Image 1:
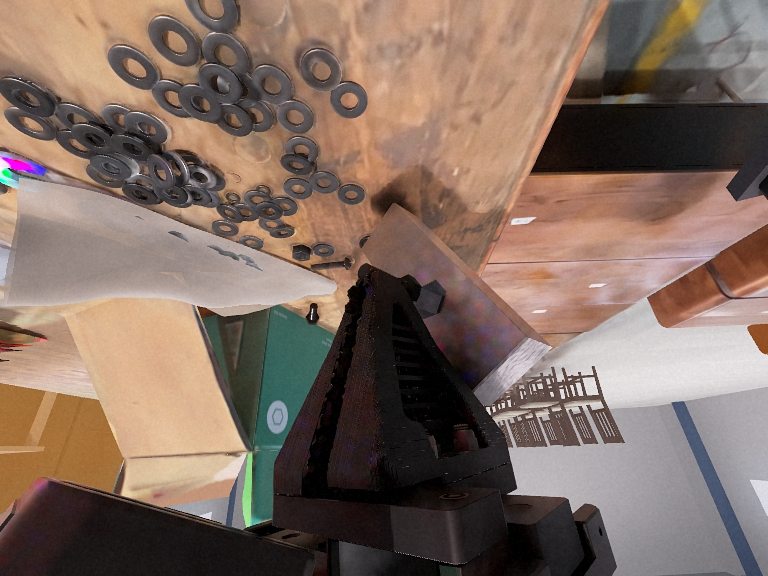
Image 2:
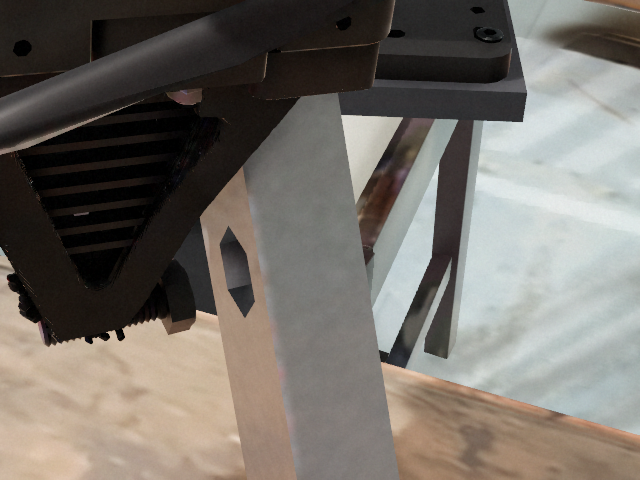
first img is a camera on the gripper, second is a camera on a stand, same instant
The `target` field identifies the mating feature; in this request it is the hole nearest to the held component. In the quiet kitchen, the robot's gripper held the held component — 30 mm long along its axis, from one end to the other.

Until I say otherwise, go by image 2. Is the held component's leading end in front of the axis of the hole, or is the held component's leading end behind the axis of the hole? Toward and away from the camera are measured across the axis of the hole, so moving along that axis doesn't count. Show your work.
Image 2: leading end at [186, 293], hole at [236, 272]
Image 1: leading end at [410, 292], hole at [429, 299]
Let g be the gap along the axis, d the offset away from image 2's camera, and s the offset downward in image 2
s ≈ 1.9 mm
In image 2 it looks 11.0 mm out along the axis: 0.96 g + 0.28 d = 11.0
In image 1 it looks 0.5 mm across the axis (down is positive): -0.98 d - 0.21 s = 0.5
Solving: g = 11.7 mm, d = -0.9 mm
Answer: in front

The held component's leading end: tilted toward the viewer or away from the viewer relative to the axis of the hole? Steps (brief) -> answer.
Leading end at [186, 293]
30 mm back along its center line: [41, 329]
If it were straight, that would be at [42, 328]
The difference has a component of 0.7 px away from the viewer
At about 0.73 px/mm, that's 0.7 / 0.73 = 1.0 mm
Its back end leans asin(1.0 / 30) = 2° that way, so its leading end points toward the viewer
Answer: toward

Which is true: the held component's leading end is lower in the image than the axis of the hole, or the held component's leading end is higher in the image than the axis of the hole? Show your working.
Leading end at [186, 293], hole at [236, 272]
Gap along the axis ≈ 11.7 mm
Pushed straight in, it lands at [240, 280]
Its miss has a component of 9.1 px toward the bottom of the picture
Scale that way ≈ 4.81 px/mm
Offset = 9.1 / 4.81 = 1.9 mm
Answer: lower
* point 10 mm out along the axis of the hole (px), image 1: [416, 294]
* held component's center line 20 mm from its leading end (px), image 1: [380, 279]
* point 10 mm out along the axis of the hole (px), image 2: [191, 282]
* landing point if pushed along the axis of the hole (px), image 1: [426, 299]
